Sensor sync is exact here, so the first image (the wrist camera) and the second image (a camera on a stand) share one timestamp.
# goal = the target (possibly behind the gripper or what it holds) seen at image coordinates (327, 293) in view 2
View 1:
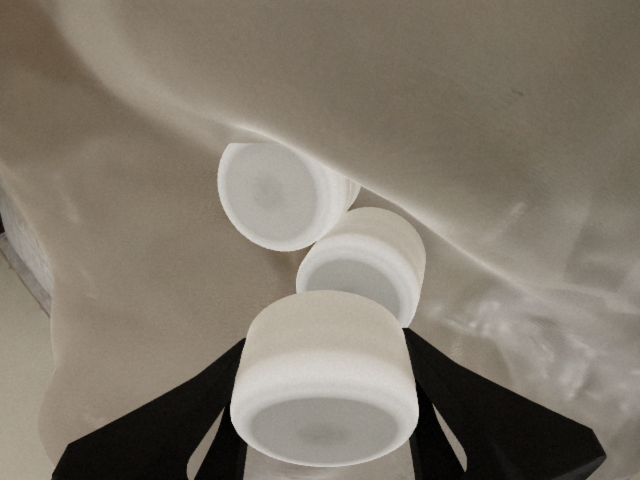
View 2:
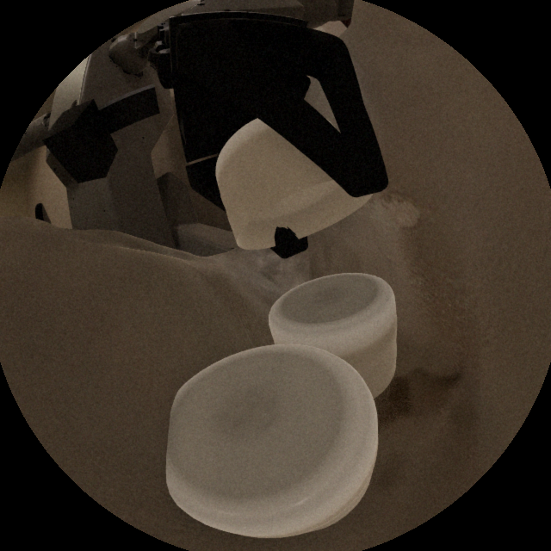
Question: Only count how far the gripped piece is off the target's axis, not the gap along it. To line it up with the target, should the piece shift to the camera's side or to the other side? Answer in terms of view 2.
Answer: the other side
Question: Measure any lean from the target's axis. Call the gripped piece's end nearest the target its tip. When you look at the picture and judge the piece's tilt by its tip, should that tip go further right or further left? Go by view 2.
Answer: The tip should go further left.
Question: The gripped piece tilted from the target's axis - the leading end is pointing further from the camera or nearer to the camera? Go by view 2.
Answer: Nearer
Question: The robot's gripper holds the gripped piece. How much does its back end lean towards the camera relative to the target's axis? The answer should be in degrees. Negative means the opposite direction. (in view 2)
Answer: -17
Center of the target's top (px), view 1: [352, 303]
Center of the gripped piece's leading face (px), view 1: [325, 353]
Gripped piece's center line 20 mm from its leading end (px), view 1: [324, 402]
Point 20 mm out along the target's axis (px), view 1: [336, 335]
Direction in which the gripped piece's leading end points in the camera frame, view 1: [0.03, -0.47, 0.88]
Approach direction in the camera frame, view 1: [0.35, -0.43, 0.83]
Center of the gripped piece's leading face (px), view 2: [308, 219]
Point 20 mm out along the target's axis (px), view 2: [315, 245]
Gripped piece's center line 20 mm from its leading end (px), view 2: [287, 176]
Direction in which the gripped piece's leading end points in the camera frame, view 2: [0.36, 0.93, -0.07]
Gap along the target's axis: 3.01 cm
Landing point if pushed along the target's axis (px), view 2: [327, 294]
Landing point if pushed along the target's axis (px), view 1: [350, 301]
